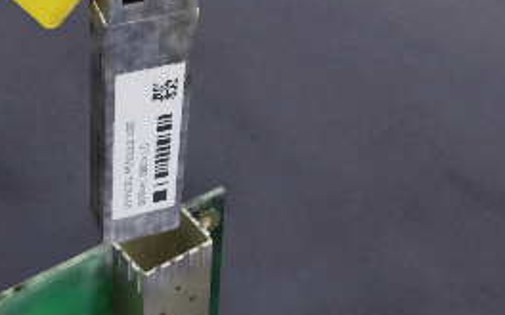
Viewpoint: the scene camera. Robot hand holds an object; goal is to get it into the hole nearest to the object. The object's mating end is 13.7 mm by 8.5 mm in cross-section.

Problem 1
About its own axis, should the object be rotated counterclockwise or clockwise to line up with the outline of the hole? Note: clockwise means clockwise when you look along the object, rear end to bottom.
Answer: counterclockwise
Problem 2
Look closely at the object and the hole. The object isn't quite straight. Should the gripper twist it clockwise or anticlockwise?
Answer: anticlockwise
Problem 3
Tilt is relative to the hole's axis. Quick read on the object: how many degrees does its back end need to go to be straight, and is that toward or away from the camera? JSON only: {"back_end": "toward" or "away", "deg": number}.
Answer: {"back_end": "away", "deg": 3}
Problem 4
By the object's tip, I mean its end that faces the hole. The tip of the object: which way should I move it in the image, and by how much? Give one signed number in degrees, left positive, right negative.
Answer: -2°
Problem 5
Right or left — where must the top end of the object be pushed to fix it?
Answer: It must be pushed to the left.
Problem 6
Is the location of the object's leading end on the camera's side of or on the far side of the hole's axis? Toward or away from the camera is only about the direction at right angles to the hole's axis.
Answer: camera's side
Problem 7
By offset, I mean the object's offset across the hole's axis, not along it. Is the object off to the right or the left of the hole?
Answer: It's off to the left.
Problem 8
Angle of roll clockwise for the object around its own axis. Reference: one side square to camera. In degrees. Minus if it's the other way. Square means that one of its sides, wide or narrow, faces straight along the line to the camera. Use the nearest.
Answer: -21
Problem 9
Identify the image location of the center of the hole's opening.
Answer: [162, 239]
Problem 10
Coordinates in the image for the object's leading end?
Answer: [134, 220]
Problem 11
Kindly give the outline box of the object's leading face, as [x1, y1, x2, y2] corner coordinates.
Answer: [88, 194, 180, 247]
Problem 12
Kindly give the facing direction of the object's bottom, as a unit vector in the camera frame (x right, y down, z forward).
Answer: [-0.07, 0.72, 0.69]
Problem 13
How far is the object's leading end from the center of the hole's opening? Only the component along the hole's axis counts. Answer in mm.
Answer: 6.3 mm
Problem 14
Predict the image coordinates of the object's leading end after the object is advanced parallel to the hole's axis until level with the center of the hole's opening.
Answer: [134, 245]
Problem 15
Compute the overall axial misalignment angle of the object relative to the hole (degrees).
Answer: 3°
